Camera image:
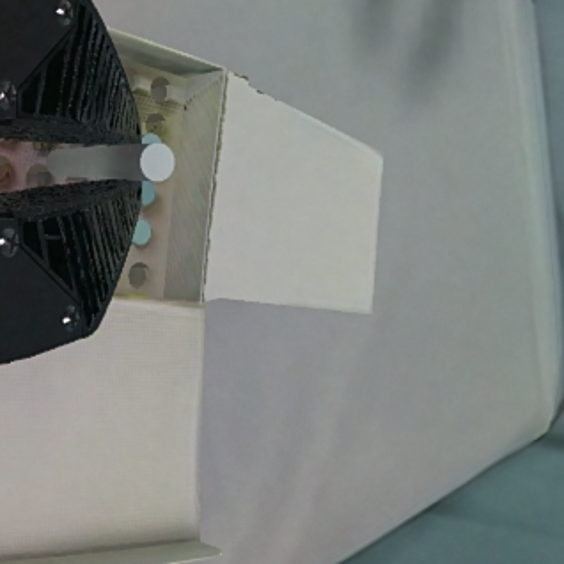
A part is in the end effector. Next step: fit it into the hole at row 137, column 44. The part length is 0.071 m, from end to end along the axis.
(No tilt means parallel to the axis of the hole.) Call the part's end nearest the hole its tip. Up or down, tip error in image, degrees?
Up 2°

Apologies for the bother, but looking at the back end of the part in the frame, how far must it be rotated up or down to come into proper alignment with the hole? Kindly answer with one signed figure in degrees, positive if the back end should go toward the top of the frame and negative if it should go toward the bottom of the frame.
+2°

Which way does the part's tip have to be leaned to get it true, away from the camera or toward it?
Toward

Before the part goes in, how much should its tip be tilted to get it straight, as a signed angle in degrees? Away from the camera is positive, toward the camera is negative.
-10°

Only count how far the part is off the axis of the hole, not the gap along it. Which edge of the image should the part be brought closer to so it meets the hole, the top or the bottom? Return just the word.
top

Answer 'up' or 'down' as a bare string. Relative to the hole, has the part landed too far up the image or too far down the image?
down

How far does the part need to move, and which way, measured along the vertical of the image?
7.9 mm toward the top
